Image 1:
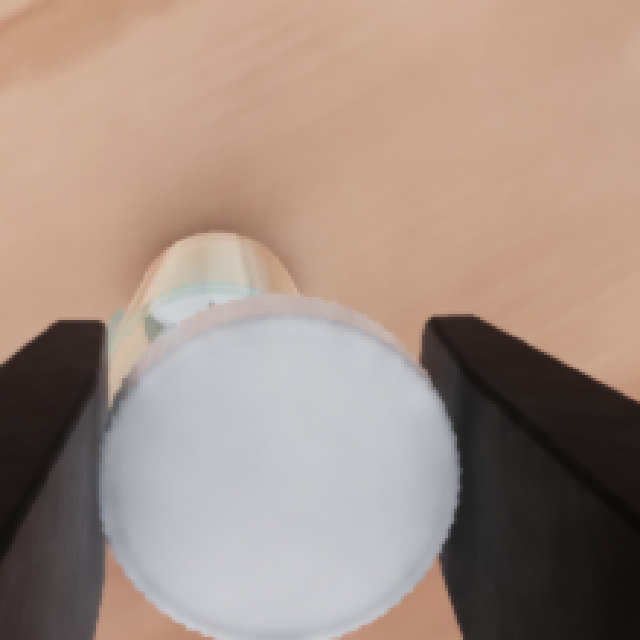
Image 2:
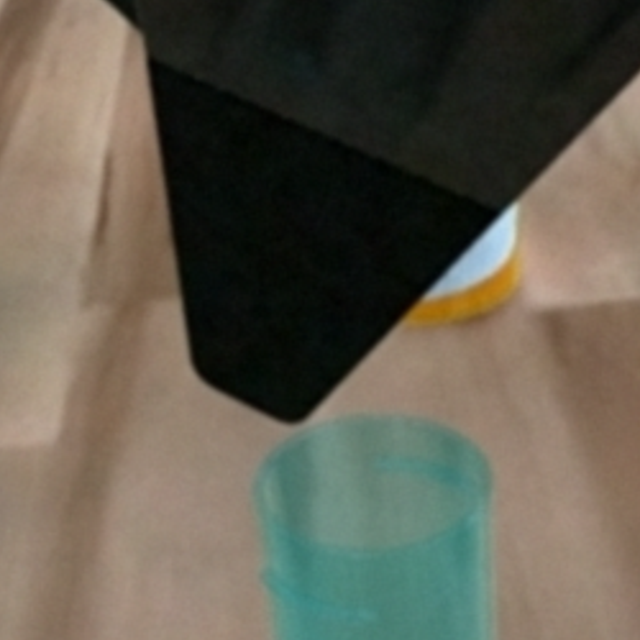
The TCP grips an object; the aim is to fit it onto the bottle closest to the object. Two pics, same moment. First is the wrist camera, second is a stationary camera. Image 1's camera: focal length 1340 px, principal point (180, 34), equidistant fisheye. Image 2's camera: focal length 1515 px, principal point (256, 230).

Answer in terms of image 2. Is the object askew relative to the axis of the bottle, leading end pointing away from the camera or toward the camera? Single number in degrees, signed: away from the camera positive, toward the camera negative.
1.1

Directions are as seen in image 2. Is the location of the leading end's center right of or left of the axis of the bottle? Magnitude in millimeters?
Right, 1.2 mm

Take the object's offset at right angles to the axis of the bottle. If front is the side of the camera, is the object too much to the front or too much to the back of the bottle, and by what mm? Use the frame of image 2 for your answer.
Too much to the back, 4.4 mm.

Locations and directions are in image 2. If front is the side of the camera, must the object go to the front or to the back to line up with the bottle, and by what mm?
To the front, 4.4 mm.

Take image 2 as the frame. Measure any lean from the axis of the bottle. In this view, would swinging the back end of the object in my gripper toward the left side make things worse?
No

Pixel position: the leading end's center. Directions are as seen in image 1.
(275, 459)

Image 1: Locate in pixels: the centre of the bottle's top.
(216, 403)

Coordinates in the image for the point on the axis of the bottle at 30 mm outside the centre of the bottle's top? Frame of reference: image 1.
(215, 490)

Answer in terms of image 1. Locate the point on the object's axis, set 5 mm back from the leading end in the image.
(278, 482)

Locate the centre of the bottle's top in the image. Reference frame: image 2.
(371, 479)

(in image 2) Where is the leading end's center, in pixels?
(367, 233)

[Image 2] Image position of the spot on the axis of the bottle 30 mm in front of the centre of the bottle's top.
(350, 195)

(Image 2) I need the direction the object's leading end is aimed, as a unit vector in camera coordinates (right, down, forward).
[0.01, 0.89, 0.46]

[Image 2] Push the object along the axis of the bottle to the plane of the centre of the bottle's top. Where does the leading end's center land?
(382, 452)

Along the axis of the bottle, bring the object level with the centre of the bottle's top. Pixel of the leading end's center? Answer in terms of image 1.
(264, 395)

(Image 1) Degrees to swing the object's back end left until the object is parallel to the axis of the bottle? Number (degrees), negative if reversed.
0.9
